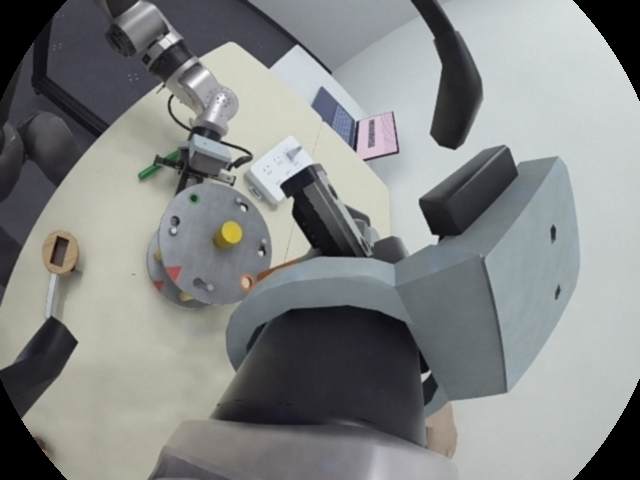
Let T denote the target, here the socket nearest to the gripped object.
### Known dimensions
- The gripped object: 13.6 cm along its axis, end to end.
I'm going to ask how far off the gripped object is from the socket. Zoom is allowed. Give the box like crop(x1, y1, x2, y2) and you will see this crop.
crop(180, 230, 280, 330)
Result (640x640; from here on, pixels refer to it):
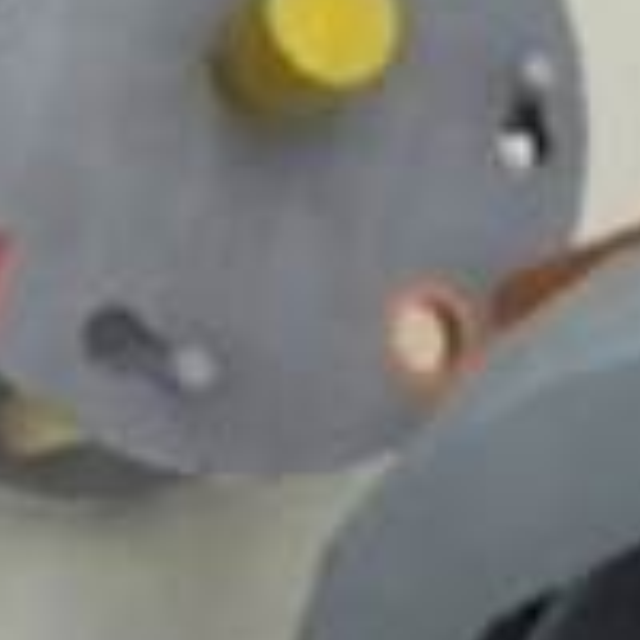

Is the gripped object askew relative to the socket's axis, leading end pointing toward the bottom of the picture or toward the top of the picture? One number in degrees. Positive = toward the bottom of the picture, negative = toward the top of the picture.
1.4

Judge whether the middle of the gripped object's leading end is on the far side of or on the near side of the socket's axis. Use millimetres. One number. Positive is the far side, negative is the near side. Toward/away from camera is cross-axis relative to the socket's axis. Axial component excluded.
4.4
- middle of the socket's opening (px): [429, 334]
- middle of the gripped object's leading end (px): [511, 312]
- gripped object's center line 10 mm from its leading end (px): [544, 300]
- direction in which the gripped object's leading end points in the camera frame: [-0.71, 0.30, 0.64]
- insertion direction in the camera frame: [-0.71, 0.28, 0.64]
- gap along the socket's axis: 19.6 mm
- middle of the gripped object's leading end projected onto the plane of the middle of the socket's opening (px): [450, 329]
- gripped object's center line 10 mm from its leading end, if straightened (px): [545, 302]
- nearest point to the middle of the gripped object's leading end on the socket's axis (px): [489, 317]
